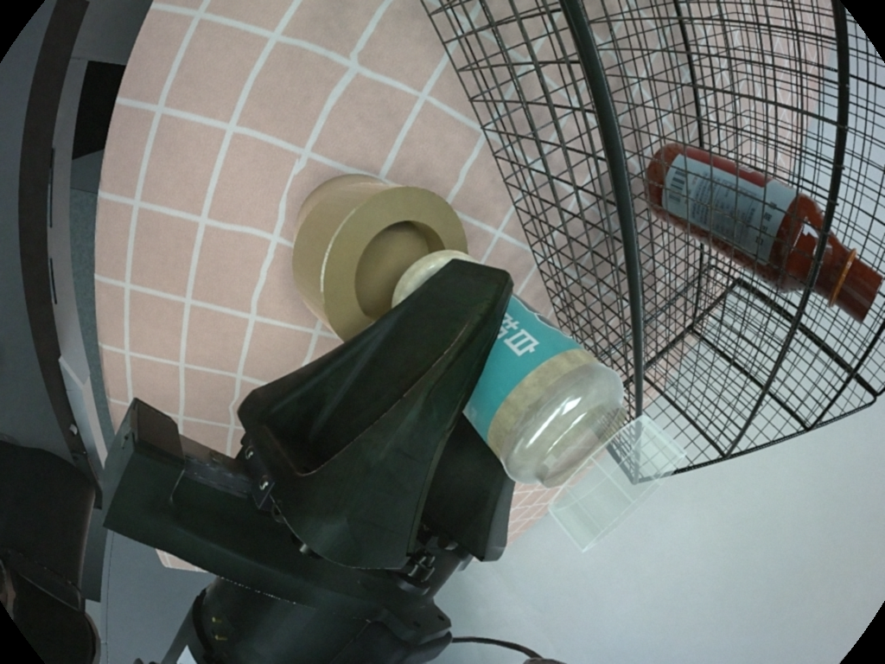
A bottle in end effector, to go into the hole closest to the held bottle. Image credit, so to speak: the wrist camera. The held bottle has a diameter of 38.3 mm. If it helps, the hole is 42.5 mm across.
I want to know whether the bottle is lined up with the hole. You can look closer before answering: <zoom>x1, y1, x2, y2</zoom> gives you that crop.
<zoom>240, 114, 790, 664</zoom>
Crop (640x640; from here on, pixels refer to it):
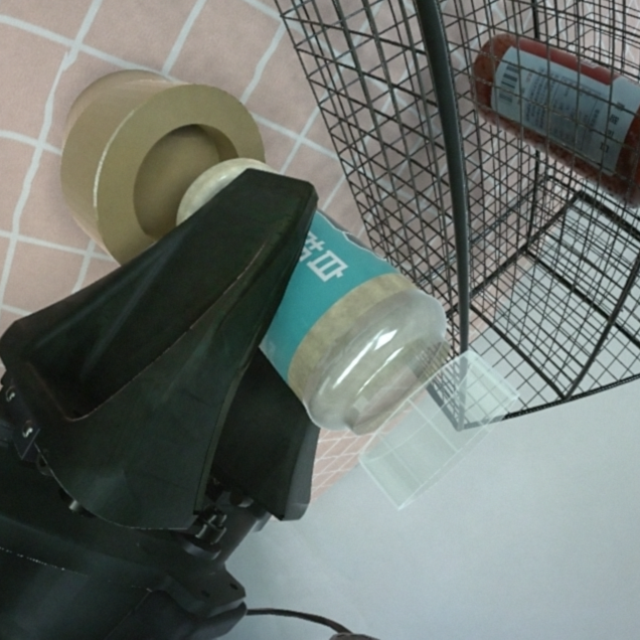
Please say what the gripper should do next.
Tilt the bottle's tail end 12.5° up in the image and 5.5° away from the camera, pivoting on its leading end. Shift the bottle 9.1 mm toward the camera. Then push it straight in.
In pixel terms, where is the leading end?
(228, 210)
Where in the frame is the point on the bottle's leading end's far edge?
(265, 228)
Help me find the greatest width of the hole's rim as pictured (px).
130
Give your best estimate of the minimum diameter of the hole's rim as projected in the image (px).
102
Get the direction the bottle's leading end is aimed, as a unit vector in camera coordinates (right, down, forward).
[-0.47, -0.54, 0.70]
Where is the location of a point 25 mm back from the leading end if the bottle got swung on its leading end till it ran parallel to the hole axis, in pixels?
(284, 237)
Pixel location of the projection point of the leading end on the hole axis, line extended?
(211, 197)
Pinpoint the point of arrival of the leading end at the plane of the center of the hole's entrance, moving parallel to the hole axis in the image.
(208, 200)
